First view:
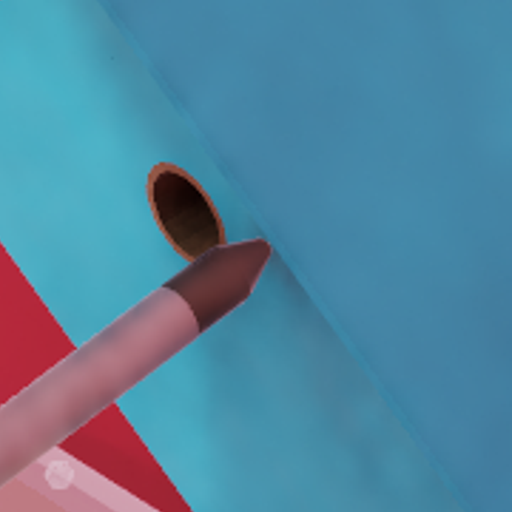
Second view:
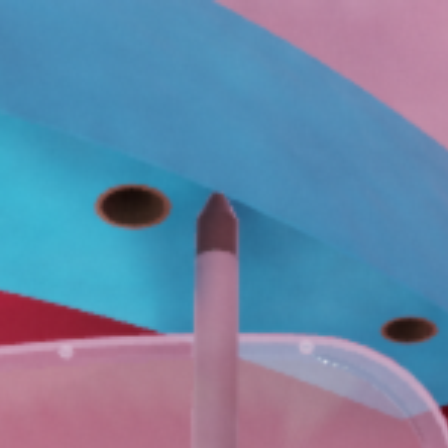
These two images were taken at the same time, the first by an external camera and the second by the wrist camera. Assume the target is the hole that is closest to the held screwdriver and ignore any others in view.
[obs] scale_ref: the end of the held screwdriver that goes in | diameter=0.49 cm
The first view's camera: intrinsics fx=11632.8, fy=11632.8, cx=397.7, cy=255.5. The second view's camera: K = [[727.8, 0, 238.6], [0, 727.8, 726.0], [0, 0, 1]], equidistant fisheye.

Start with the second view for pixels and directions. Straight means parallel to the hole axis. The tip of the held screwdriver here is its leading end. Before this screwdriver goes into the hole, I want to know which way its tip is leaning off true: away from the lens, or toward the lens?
Toward the lens

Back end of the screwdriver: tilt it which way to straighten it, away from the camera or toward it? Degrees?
Toward the camera, 7°

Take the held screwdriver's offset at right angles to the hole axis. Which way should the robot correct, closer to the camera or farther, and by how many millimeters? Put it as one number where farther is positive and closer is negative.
+4 mm

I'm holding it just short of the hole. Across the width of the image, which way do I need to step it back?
To the left.
